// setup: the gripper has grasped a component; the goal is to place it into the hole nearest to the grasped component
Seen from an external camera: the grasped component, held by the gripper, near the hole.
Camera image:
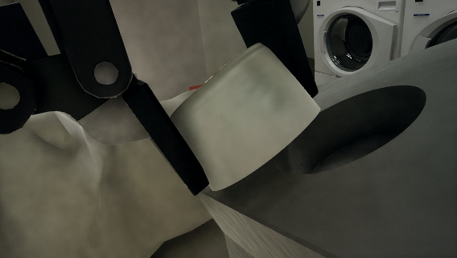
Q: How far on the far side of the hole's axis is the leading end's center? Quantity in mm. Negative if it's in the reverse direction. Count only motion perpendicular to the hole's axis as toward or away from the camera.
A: 1
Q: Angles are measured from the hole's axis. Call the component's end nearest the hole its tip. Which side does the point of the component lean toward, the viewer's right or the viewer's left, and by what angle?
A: The viewer's right, 5°
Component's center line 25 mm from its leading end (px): (216, 92)
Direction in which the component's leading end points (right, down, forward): [0.61, 0.79, -0.11]
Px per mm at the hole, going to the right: 3.4
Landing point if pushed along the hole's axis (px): (272, 163)
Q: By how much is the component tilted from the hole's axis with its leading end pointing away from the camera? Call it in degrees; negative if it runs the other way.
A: -8
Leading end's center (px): (262, 150)
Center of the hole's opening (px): (336, 127)
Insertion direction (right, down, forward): [0.58, 0.82, 0.05]
